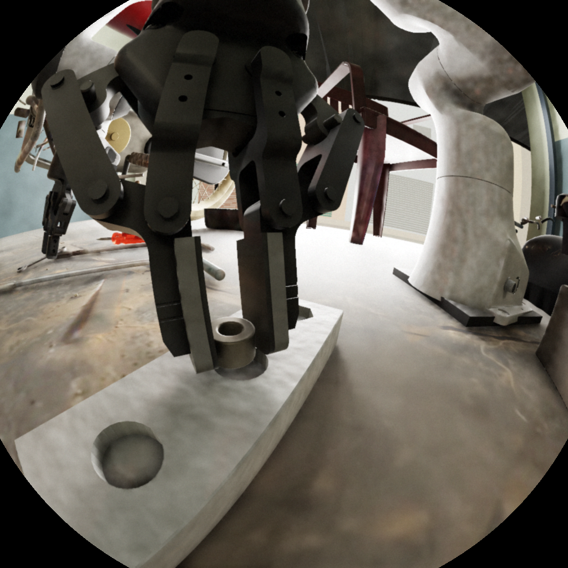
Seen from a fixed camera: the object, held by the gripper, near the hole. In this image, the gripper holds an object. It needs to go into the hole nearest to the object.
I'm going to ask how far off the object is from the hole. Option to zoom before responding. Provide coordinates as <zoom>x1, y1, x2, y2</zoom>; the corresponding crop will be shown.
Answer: <zoom>160, 300, 300, 440</zoom>
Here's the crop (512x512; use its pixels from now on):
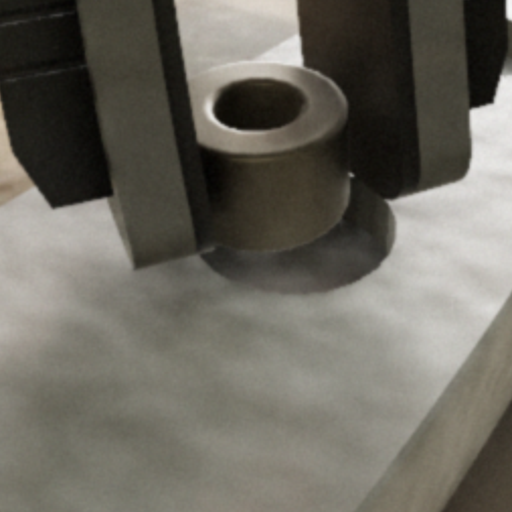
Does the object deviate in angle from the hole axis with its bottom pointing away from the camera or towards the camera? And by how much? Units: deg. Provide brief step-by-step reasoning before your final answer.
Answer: Bottom at (262, 196)
10 mm back along its center line: (256, 110)
If it were straight, that would be at (259, 108)
The difference has a component of 1.3 px towards the camera
At about 5.73 px/mm, that's 1.3 / 5.73 = 0.2 mm
Its top leans asin(0.2 / 10) = 1° that way, so its bottom points away from the camera
So: 1° away
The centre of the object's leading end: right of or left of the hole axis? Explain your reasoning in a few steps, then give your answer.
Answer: Bottom at (262, 196), hole at (292, 222)
Gap along the axis ≈ 2.9 mm
Pushed straight in, it lands at (263, 219)
Its miss has a component of 29.3 px left
Scale that way ≈ 10.1 px/mm
Offset = 29.3 / 10.1 = 2.9 mm
So: left
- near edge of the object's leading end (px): (263, 255)
